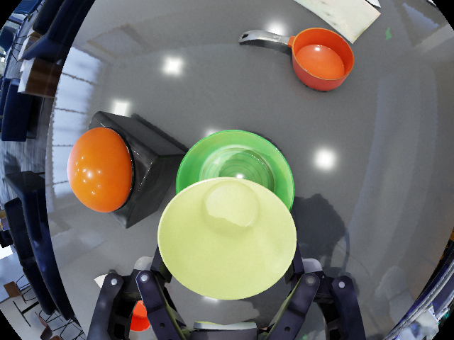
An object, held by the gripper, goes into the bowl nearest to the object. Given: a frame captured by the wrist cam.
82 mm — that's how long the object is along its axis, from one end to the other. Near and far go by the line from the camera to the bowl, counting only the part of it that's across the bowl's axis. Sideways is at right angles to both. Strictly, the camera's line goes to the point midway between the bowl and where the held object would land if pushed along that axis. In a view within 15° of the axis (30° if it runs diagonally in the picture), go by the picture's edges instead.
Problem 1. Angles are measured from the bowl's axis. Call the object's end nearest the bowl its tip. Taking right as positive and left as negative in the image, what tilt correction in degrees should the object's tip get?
5°
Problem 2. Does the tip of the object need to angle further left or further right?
Further right
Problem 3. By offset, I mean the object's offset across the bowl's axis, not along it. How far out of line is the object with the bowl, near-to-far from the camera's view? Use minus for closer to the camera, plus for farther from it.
+15.2 mm
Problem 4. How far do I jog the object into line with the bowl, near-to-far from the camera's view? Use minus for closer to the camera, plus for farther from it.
-15.2 mm
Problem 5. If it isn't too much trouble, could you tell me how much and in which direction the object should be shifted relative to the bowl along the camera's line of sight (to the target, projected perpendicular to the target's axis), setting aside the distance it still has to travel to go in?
15.2 mm toward the camera
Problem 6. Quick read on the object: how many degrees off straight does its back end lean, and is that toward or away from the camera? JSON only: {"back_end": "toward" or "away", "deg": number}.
{"back_end": "toward", "deg": 5}
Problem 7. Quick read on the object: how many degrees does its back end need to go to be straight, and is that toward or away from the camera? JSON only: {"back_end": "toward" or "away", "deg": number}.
{"back_end": "away", "deg": 5}
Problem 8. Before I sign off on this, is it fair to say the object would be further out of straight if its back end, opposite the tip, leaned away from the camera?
No
